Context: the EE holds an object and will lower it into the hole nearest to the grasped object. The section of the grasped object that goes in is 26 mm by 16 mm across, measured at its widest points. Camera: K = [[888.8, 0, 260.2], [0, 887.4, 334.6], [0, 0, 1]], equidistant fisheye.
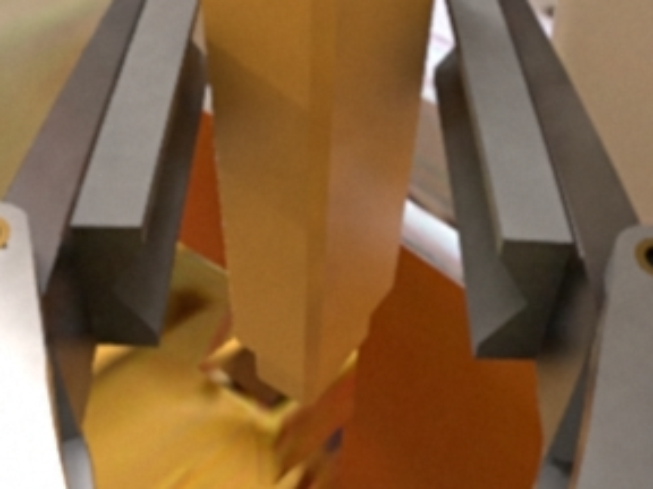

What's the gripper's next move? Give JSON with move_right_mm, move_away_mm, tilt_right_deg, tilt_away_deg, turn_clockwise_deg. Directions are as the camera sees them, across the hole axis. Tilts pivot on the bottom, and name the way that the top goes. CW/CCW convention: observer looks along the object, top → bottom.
{"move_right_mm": -8.6, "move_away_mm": 7.9, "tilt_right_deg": 0, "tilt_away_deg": 13, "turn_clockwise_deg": 7}

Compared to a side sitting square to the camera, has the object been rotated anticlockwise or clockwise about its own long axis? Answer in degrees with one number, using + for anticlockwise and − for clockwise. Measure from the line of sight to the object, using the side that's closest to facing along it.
-33

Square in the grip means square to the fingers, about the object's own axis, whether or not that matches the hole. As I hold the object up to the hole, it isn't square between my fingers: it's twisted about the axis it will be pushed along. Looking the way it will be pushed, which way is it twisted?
Clockwise

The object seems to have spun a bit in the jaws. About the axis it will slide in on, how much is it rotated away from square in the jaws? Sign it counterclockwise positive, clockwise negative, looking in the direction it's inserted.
-33°

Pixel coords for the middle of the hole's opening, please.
[277, 354]

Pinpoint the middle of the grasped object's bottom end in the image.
[312, 352]

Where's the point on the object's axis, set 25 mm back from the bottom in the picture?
[315, 292]

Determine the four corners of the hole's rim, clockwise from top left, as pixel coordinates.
[214, 366], [288, 310], [339, 341], [265, 402]

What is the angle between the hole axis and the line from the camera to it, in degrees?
43

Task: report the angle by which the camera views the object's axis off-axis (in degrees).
30

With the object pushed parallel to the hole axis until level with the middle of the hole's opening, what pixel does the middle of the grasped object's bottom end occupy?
[312, 377]

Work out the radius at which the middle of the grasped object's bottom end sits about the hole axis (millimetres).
11.6
